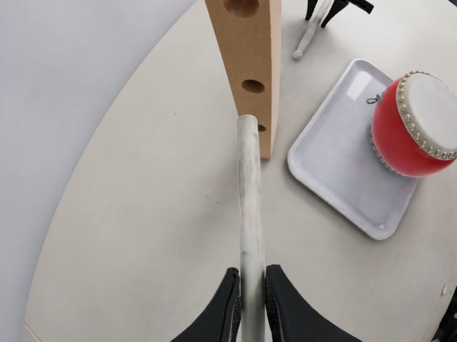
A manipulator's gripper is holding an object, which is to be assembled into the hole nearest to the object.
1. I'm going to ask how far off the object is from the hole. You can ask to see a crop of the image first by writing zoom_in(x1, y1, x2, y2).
zoom_in(150, 50, 310, 210)
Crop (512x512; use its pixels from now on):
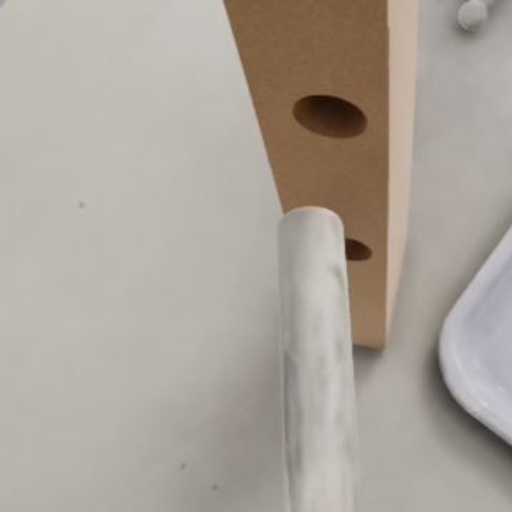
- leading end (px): [309, 218]
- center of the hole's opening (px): [329, 117]
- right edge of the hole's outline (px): [367, 126]
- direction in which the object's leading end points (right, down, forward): [-0.01, -0.95, 0.30]
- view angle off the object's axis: 60°
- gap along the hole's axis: 21.1 mm
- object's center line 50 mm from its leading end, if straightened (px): [254, 441]
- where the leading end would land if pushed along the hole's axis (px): [328, 139]
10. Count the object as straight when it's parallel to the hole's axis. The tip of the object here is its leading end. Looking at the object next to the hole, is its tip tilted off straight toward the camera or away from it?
Its tip is tilted off away from the camera.
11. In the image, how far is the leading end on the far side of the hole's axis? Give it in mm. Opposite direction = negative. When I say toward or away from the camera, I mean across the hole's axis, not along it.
+9.1
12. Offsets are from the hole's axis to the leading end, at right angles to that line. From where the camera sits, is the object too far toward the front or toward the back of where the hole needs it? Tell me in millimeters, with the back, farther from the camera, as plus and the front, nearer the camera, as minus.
+9.1 mm
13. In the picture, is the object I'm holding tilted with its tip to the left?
Yes
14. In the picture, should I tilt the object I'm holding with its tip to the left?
No
